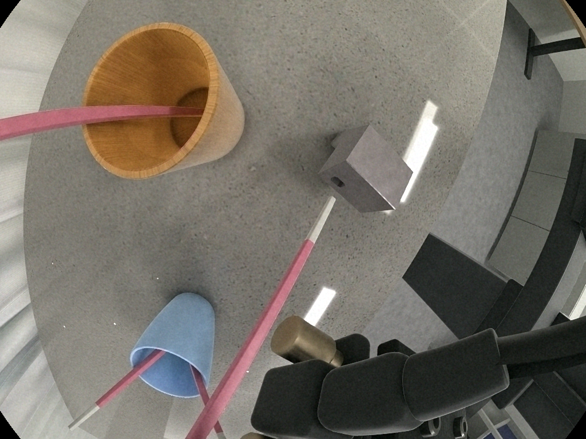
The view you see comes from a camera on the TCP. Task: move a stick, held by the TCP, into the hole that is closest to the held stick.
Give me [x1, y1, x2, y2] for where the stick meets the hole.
[290, 150, 390, 250]
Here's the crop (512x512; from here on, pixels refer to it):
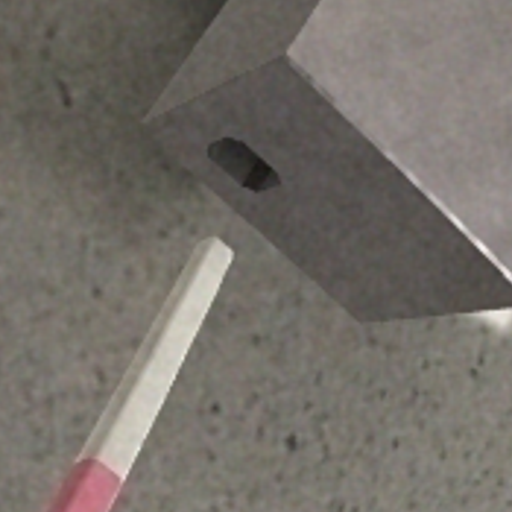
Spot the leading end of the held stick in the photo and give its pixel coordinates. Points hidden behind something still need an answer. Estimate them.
(217, 245)
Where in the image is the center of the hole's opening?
(242, 165)
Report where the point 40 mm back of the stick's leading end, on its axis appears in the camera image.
(98, 473)
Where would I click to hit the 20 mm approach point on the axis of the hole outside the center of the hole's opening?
(173, 270)
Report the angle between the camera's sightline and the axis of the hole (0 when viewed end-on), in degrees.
64 degrees
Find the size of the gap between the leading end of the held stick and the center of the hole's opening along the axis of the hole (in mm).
15 mm
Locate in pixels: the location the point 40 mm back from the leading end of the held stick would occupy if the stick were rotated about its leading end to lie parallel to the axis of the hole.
(62, 482)
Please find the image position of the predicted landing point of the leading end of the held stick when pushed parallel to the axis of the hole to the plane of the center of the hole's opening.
(267, 167)
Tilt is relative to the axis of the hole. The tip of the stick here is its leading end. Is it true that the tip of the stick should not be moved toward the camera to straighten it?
No
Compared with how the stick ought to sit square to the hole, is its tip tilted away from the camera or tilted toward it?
Away from the camera
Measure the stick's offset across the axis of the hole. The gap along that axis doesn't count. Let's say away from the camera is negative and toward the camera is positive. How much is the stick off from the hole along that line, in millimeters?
+4 mm
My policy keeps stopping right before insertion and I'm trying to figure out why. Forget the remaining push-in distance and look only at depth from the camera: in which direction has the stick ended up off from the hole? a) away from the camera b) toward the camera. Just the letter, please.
b
